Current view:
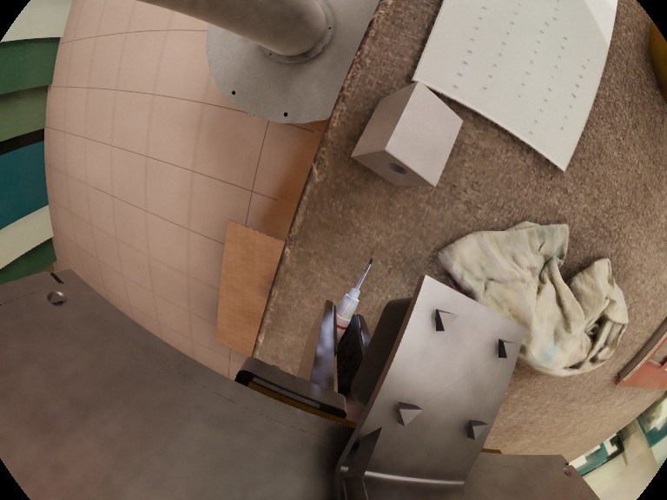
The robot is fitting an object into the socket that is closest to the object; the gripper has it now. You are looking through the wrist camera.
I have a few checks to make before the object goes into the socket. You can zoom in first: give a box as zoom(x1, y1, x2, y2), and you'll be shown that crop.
zoom(260, 140, 460, 340)
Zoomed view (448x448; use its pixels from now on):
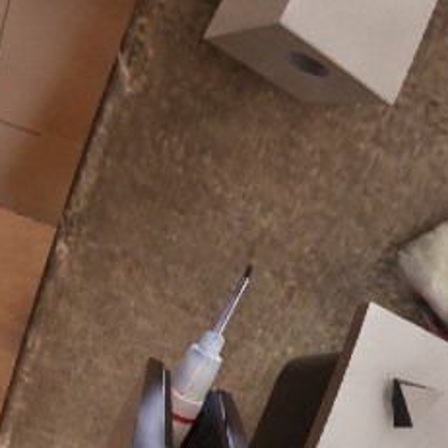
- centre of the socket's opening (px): (306, 63)
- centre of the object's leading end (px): (251, 265)
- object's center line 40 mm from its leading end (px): (177, 407)
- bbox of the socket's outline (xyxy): [282, 50, 329, 77]
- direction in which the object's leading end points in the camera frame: [0.45, -0.89, -0.06]
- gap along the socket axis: 49.2 mm
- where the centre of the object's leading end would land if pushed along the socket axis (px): (338, 87)

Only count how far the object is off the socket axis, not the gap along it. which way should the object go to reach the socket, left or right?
left

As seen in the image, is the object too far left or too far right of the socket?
Too far right

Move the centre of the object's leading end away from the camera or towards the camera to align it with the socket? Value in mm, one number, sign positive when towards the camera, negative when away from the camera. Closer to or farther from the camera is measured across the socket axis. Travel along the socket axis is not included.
5.7

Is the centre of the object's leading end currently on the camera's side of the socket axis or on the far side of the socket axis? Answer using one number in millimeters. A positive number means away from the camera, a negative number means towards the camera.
5.7
